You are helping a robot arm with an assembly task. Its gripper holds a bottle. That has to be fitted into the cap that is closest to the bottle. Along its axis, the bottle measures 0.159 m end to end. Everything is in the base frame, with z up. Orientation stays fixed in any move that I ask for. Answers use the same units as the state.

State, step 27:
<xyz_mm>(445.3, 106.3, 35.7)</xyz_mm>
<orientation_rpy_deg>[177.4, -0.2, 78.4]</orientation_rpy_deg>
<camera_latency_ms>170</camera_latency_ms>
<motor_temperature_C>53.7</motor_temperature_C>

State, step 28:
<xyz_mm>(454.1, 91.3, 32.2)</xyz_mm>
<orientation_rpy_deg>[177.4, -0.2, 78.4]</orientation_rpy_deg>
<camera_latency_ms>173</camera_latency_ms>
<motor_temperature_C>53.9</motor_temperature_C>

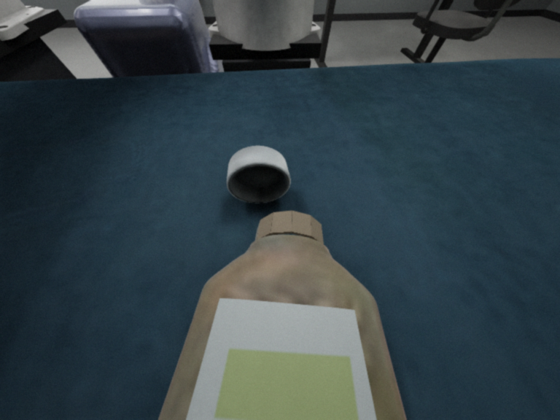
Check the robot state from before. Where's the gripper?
(454.1, 91.3, 32.2)

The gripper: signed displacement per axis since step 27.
(8.8, -15.0, -3.5)
